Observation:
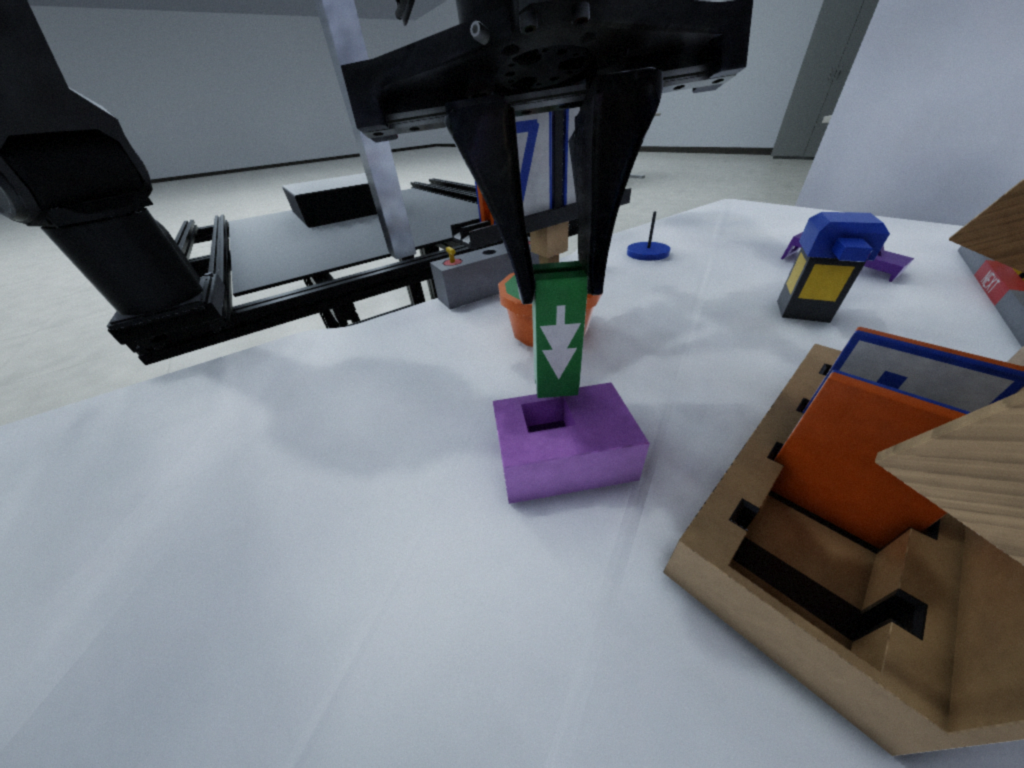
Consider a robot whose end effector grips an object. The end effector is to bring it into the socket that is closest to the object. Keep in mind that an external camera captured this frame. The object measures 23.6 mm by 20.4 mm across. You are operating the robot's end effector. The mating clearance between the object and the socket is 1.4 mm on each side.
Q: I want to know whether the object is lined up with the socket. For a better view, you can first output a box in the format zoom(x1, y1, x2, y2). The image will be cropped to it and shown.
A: zoom(470, 230, 740, 500)
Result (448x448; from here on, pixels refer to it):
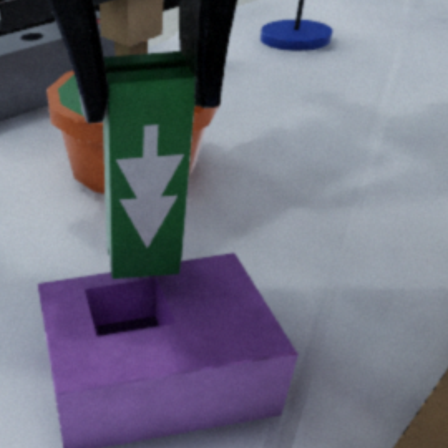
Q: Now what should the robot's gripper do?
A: Twist the object 6.3° counterclockwise, as seen from its top. Shift the object 5 mm left and 17 mm toward the camera. Then slide it straight in.
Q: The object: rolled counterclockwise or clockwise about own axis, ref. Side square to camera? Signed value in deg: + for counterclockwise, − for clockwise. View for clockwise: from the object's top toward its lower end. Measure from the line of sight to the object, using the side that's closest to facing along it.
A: 9.1
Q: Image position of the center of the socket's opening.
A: (128, 305)
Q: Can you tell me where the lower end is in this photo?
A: (142, 259)
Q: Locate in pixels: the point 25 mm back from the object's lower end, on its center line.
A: (143, 200)
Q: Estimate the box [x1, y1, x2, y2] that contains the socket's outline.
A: [84, 277, 176, 336]
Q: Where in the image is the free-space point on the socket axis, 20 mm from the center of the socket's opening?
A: (127, 260)
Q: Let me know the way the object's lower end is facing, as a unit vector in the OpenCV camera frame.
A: [0.06, 0.77, 0.63]
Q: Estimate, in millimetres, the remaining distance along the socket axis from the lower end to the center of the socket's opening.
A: 6 mm
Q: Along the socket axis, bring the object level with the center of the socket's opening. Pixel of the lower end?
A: (141, 273)
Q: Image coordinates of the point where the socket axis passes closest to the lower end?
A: (128, 291)
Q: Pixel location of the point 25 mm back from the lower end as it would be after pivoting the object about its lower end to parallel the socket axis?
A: (142, 200)
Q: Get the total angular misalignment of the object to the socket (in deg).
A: 0.7°
